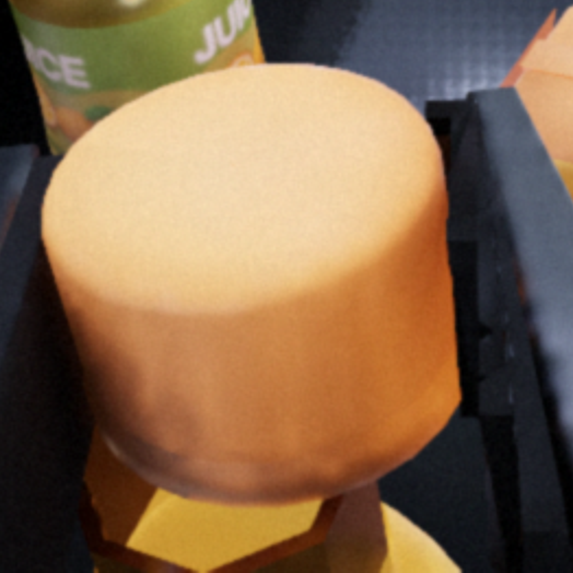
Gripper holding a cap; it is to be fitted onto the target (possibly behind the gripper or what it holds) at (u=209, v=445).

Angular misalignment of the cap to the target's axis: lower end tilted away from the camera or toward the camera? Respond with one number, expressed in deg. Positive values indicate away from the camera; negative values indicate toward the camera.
-5.3

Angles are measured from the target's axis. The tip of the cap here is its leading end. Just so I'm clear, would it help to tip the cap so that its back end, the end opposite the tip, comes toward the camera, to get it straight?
Yes

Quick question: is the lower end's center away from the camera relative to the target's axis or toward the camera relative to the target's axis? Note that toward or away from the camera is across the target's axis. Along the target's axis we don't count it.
away

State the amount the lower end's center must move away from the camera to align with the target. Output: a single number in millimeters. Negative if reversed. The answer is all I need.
-2.6

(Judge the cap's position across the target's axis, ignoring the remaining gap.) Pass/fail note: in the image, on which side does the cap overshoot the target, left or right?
Right

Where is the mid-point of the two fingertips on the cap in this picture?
(263, 227)

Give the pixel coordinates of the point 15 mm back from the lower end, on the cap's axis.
(242, 208)

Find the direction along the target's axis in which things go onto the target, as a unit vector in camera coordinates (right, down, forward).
[0.20, 0.78, 0.59]

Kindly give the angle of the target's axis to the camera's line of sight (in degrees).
39.0°

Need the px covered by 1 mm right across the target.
12.2

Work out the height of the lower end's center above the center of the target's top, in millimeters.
5.8 mm

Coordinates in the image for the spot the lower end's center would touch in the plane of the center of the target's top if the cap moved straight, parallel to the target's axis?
(286, 401)
